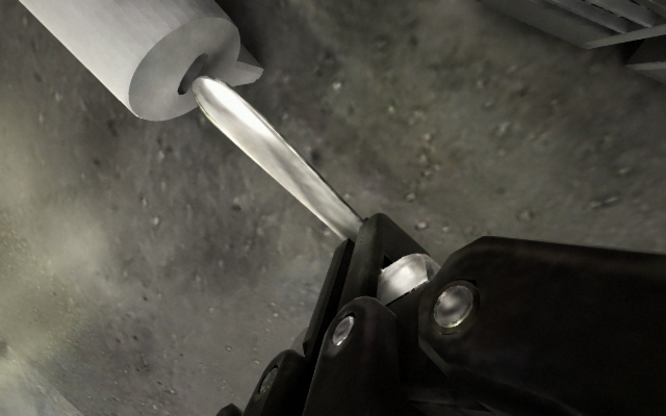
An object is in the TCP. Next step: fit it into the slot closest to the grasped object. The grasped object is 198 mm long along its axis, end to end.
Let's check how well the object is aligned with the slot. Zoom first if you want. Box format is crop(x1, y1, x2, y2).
crop(130, 20, 310, 200)
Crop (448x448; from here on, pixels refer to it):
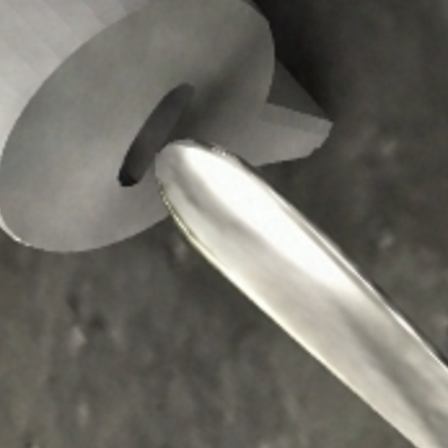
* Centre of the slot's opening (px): (151, 137)
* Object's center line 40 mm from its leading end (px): (434, 404)
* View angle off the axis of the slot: 63 deg
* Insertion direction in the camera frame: [-0.68, -0.72, -0.14]
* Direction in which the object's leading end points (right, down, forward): [-0.73, -0.67, -0.11]
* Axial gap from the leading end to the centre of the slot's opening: 1 mm
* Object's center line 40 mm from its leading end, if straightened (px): (416, 422)
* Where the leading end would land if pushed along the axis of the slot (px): (155, 147)
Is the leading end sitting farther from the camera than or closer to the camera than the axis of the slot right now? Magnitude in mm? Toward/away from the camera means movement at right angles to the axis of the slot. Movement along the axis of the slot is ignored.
Farther, 2 mm
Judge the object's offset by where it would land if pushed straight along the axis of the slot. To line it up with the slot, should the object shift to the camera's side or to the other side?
the camera's side
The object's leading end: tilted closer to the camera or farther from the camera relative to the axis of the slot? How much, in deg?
Farther, 2 deg
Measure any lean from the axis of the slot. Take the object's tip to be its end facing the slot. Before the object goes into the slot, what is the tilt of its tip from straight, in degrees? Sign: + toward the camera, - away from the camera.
-2°
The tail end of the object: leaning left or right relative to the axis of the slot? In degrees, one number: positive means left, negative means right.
-4
